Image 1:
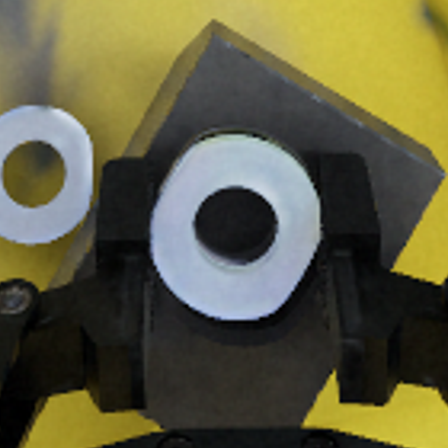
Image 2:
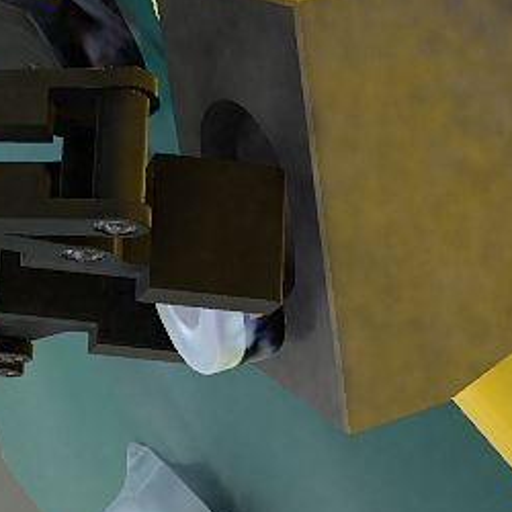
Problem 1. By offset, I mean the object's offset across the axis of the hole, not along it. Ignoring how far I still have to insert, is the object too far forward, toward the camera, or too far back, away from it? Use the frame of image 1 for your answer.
It's too far forward.

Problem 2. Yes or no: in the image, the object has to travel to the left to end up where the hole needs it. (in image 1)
No
